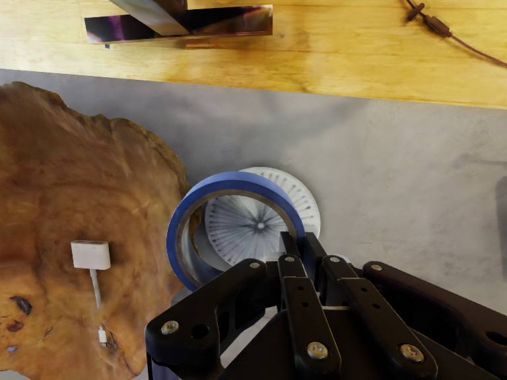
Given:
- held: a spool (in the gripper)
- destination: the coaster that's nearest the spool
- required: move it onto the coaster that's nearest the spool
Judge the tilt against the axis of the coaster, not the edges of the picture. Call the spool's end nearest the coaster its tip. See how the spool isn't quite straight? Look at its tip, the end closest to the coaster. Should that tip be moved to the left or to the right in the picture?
Right
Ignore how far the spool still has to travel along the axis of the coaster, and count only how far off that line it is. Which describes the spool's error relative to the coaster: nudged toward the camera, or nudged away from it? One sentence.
It's nudged toward the camera.
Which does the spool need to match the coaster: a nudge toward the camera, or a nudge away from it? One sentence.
It needs a nudge away from the camera.
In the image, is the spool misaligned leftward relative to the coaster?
Yes
